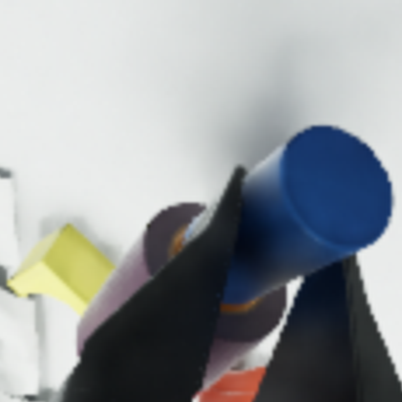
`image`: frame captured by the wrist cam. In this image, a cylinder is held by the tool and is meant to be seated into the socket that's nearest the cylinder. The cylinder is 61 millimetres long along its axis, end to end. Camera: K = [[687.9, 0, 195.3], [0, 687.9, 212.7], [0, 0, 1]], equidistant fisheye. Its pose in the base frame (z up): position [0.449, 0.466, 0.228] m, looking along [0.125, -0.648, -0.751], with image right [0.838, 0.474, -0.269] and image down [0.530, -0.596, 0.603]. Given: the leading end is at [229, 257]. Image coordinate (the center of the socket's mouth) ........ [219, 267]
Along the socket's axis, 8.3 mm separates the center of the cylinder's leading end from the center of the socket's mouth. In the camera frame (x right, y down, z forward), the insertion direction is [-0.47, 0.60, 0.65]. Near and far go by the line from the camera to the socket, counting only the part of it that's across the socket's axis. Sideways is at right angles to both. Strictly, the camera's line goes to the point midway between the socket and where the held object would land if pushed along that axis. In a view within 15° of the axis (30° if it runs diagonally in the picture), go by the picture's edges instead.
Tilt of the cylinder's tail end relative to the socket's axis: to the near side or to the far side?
Near side
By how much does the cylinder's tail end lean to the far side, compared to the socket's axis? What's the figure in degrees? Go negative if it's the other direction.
-21
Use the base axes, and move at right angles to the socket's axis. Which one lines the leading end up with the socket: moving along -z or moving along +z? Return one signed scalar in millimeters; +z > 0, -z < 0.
-2.5
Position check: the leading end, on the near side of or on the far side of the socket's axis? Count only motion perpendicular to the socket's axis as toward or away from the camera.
Near side
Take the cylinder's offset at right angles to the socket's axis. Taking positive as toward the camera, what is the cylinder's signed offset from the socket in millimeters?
+2.6 mm
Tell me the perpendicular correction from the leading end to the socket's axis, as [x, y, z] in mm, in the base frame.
[0.7, 0.0, -2.5]
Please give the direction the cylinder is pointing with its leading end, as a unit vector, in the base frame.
[-0.03, -0.93, -0.38]
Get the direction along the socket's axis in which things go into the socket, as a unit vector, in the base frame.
[0.00, -1.00, 0.00]
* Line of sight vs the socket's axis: 47°
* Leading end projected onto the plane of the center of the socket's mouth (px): [215, 272]
